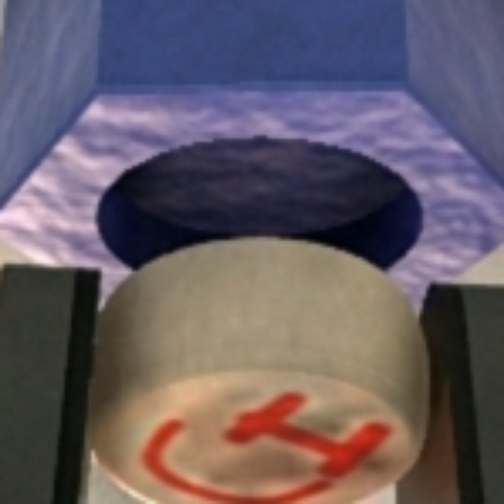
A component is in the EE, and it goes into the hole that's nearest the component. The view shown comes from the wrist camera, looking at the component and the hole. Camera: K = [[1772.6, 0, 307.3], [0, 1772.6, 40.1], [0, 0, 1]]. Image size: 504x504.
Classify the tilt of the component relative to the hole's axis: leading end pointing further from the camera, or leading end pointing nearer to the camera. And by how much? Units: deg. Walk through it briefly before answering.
If it were straight, the component would be seen about 64° from end-on
It's seen about 57° from end-on
Its back end leans 64 - 57 = 7° nearer to the camera, so its leading end points further from the camera
Answer: 7 degrees further
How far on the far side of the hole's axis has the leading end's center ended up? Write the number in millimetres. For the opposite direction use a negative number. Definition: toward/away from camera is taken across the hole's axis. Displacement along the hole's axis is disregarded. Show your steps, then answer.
Leading end at (257, 324), hole at (260, 224)
Gap along the axis ≈ 10.8 mm
Pushed straight in, it lands at (257, 195)
Its miss has a component of 29.3 px nearer to the camera
Scale that way ≈ 6.52 px/mm
Offset = 29.3 / 6.52 = 4.5 mm
Answer: -4.5
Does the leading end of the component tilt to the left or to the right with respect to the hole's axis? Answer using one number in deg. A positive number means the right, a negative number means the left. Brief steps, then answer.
Leading end at (257, 324)
10 mm back along its center line: (258, 448)
If it were straight, that would be at (256, 455)
The difference has a component of 1.5 px to the right
At about 14.51 px/mm, that's 1.5 / 14.51 = 0.1 mm
Its back end leans asin(0.1 / 10) = 1° that way, so its leading end points to the left
Answer: -1
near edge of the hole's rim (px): (260, 136)
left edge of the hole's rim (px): (95, 224)
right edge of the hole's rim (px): (423, 224)
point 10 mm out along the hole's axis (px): (259, 341)
